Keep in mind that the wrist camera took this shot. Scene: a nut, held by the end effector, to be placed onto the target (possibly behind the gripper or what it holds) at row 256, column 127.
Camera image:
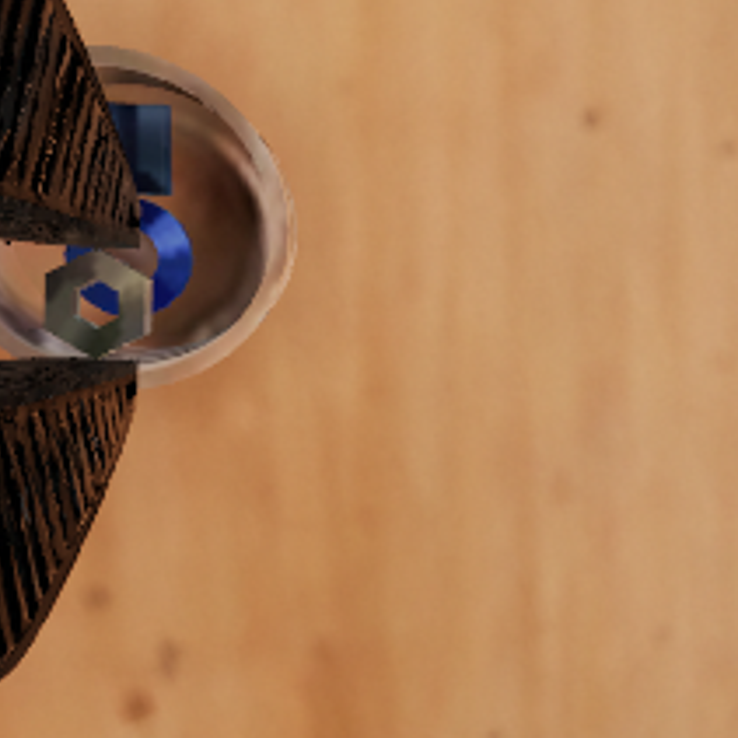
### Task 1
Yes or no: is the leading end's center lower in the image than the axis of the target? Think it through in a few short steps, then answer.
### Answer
Leading end at (102, 303), target at (127, 256)
Gap along the axis ≈ 23.0 mm
Pushed straight on, it lands at (132, 303)
Its miss has a component of 46.2 px down in the image
Scale that way ≈ 7.51 px/mm
Offset = 46.2 / 7.51 = 6.2 mm
=> Yes
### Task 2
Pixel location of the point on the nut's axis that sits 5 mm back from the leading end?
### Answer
(94, 303)
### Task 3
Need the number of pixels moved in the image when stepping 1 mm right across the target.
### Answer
7.9
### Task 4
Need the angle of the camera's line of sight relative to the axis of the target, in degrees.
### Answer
9°
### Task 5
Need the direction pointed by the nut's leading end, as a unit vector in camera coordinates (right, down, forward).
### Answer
[-0.19, -0.08, 0.98]
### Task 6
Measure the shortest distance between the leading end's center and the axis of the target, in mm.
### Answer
6.2 mm
